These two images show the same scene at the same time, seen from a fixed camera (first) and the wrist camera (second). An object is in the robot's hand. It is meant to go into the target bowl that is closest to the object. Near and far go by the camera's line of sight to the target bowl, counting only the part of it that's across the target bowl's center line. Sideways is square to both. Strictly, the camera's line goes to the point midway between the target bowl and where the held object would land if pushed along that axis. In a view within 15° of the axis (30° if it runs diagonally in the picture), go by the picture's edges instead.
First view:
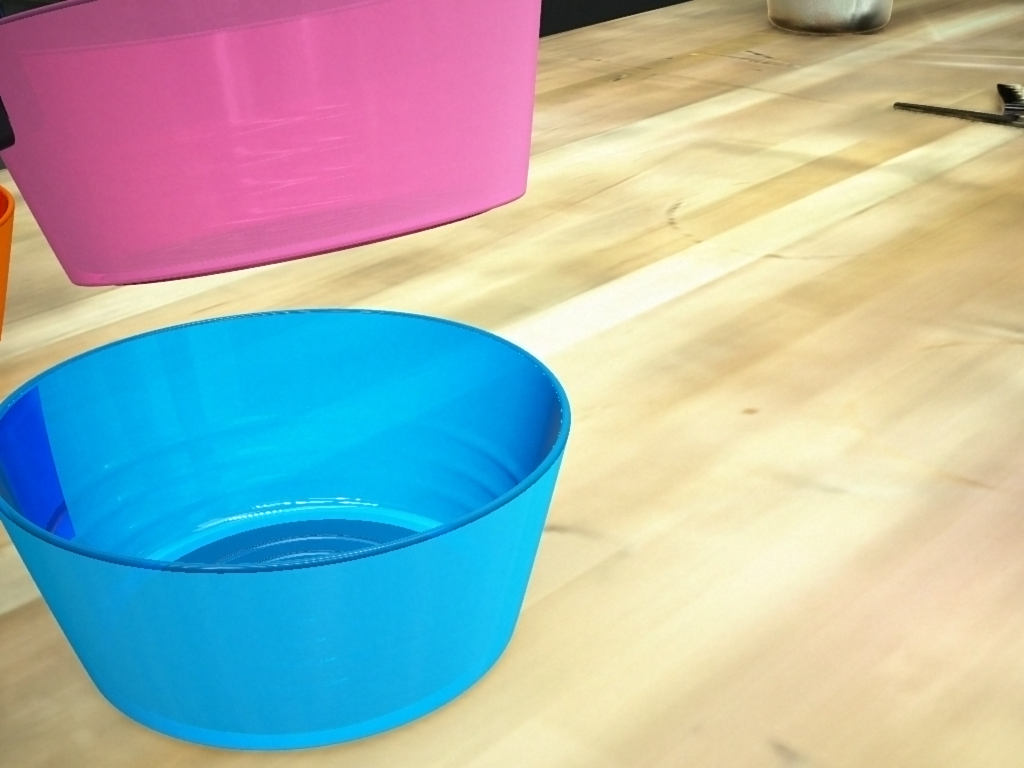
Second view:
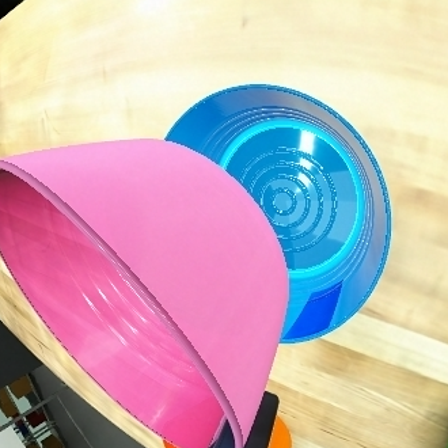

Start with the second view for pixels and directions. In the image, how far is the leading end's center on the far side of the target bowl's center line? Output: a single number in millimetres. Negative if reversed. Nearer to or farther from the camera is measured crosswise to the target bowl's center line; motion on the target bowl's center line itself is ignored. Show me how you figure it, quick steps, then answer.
The second view: leading end at [178, 254], target bowl at [252, 224]
The first view: leading end at [305, 241], target bowl at [280, 416]
Let g be the gap along the axis, d the offset away from the second view's camera, and s the offset downward in the second view
s ≈ -4.8 mm
In the second view it looks 30.7 mm out along the axis: 0.47 g + 0.88 d + 0.03 s = 30.7
In the first view it looks 35.5 mm out along the axis: 0.91 g + 0.41 d + 0.1 s = 35.5
Solving: g = 31.3 mm, d = 18.3 mm
=> 18.3
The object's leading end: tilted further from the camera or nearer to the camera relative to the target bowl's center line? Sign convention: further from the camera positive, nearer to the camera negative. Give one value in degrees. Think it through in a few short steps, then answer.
If it were straight, the object would be seen about 43° from end-on
It's seen about 56° from end-on
Its rear end leans 56 - 43 = 13° further from the camera, so its leading end points nearer to the camera
=> -13
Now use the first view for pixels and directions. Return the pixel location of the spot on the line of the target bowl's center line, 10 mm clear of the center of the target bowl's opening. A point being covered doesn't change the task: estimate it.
[275, 371]
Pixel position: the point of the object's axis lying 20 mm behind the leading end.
[284, 145]
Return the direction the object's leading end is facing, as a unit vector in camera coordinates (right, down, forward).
[0.19, 0.96, 0.19]
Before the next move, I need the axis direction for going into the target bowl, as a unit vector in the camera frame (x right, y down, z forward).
[0.03, 0.91, 0.41]
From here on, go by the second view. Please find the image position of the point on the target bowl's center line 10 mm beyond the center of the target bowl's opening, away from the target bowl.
[243, 230]
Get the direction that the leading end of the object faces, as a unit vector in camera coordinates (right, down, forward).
[0.65, -0.55, 0.52]
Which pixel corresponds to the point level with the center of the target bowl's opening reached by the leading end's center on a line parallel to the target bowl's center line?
[218, 231]
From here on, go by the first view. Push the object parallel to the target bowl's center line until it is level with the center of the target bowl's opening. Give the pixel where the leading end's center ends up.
[317, 379]
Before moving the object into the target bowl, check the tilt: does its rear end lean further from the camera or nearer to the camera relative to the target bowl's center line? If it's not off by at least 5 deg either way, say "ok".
Further
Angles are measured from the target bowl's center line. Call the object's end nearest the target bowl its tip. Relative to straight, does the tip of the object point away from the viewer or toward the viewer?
toward
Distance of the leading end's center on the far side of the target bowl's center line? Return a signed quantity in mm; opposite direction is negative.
16.7
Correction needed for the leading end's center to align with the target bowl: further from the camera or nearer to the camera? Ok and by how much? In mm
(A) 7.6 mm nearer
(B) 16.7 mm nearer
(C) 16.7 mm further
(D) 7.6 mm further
B
